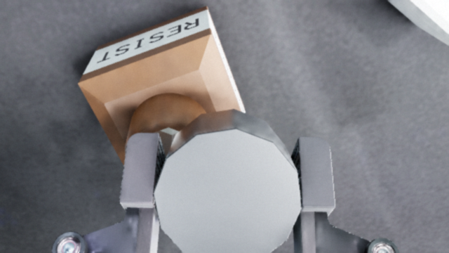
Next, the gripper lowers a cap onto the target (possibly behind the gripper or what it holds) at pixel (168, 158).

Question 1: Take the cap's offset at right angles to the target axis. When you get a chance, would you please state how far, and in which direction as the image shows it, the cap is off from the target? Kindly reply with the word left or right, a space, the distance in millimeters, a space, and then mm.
right 17 mm
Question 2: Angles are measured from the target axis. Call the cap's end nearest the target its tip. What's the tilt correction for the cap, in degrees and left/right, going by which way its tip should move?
4° left
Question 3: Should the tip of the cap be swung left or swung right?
It should be swung left.
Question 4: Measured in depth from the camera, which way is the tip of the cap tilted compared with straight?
Away from the camera
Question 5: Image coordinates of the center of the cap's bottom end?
x=227, y=169
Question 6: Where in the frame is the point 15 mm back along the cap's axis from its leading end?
x=227, y=189
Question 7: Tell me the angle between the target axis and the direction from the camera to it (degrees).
33
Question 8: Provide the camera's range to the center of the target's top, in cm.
13.2 cm
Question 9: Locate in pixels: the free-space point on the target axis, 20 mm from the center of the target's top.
x=165, y=201
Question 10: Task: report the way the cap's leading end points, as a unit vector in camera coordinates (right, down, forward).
[0.00, -0.24, 0.97]
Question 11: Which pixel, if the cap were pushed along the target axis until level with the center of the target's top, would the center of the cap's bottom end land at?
x=225, y=156
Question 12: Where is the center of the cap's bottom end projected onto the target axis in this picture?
x=167, y=171
